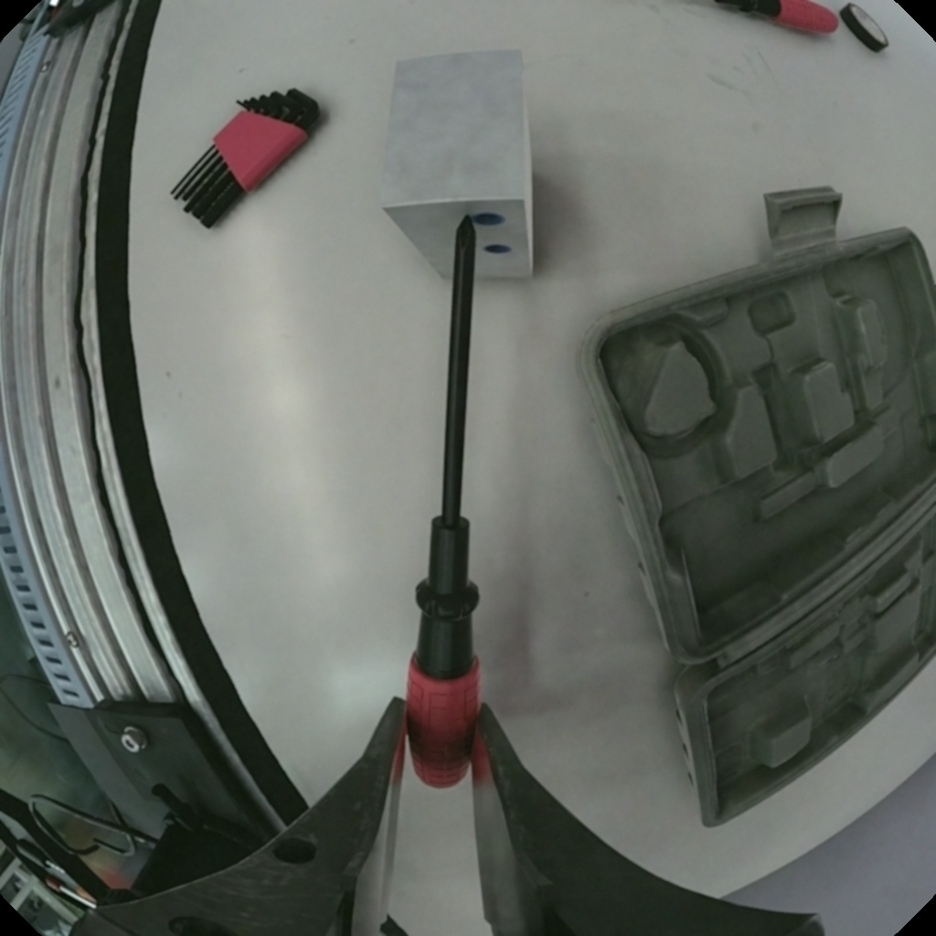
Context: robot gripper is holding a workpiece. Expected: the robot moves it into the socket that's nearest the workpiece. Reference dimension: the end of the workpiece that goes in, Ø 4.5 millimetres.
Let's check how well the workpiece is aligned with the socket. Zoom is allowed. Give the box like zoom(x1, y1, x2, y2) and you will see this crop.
zoom(380, 150, 530, 300)
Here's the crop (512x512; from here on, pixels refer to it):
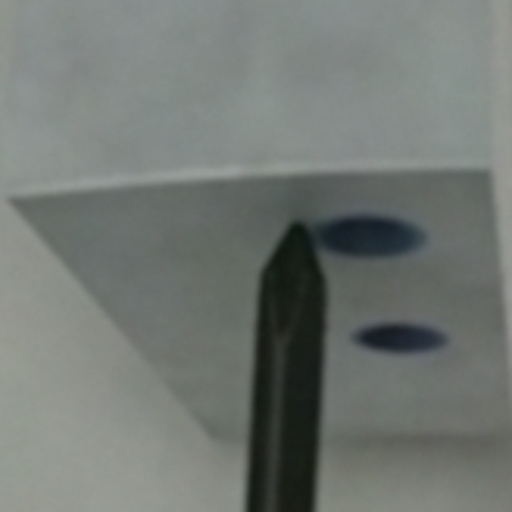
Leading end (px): [297, 222]
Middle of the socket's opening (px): [368, 237]
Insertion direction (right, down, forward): [0.03, -0.99, -0.15]
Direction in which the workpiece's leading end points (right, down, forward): [0.06, -0.96, -0.29]
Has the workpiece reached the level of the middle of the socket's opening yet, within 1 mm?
Yes
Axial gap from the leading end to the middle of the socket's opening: 0 mm
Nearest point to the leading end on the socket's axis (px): [368, 239]
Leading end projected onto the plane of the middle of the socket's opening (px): [297, 219]
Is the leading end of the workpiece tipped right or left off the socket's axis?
Right
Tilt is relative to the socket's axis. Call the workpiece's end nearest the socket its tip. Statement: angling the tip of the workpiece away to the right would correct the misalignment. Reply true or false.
false
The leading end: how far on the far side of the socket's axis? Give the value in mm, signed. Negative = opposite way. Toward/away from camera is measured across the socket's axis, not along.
-2
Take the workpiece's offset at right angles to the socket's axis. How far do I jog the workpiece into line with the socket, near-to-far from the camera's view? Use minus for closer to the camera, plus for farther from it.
+2 mm
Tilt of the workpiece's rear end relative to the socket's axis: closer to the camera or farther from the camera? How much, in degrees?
Farther, 8.1°
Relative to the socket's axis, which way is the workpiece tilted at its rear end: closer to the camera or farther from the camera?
Farther
